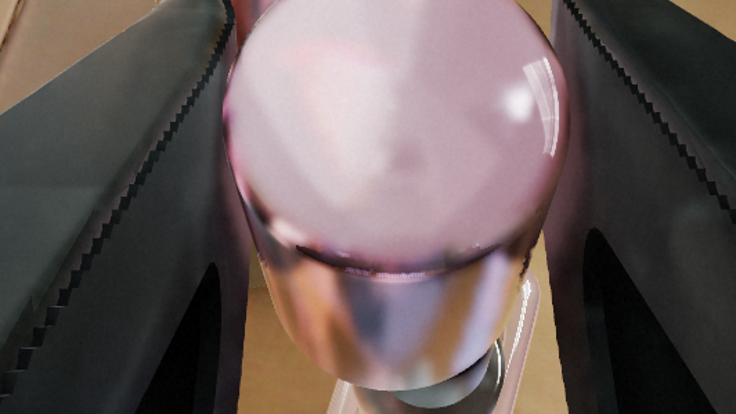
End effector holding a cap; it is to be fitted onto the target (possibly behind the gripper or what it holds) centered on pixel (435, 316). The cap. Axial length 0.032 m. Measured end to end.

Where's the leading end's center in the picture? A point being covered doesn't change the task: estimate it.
(395, 265)
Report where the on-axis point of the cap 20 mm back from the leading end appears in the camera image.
(397, 169)
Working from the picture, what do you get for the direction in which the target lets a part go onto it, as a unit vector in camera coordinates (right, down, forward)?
[-0.08, 0.46, 0.88]
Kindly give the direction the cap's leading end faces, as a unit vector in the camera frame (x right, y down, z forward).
[-0.07, 0.41, 0.91]
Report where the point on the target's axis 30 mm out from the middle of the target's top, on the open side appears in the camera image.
(456, 176)
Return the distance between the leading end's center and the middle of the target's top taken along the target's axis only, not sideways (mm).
18
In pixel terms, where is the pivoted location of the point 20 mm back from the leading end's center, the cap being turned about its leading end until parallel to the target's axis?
(401, 150)
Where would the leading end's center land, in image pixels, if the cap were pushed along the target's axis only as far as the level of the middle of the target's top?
(391, 337)
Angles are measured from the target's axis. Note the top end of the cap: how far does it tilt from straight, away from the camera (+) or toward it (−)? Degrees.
-4°
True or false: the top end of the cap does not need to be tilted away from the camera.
False
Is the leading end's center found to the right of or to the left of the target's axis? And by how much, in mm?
4 mm left
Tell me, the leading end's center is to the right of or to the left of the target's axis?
left
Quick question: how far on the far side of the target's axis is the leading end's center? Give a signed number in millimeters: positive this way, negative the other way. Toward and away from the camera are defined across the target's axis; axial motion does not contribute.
-2
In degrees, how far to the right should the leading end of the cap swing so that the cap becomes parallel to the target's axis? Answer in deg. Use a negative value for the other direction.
0
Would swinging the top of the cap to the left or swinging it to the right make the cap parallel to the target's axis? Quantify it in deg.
0°
